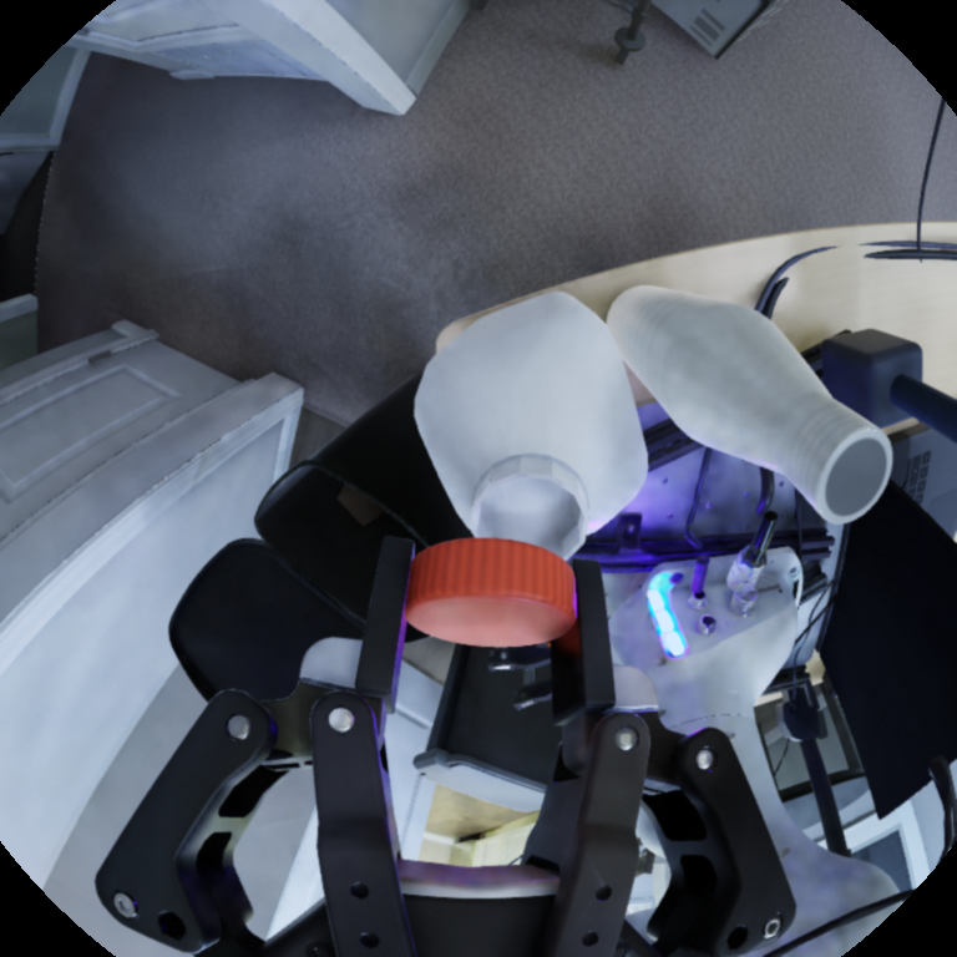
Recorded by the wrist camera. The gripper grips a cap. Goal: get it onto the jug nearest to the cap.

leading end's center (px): (491,575)
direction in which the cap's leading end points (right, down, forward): [0.07, -0.79, 0.61]
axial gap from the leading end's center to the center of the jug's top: 0.0227 m
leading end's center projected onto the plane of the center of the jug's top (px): (500,522)

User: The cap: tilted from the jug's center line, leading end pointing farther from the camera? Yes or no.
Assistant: no

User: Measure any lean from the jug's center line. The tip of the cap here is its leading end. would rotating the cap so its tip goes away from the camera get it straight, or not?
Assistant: yes

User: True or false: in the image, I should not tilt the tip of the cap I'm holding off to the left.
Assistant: True

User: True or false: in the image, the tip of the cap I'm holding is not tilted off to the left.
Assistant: False

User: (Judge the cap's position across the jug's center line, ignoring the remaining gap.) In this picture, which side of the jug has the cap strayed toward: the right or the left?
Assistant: It has strayed toward the left.
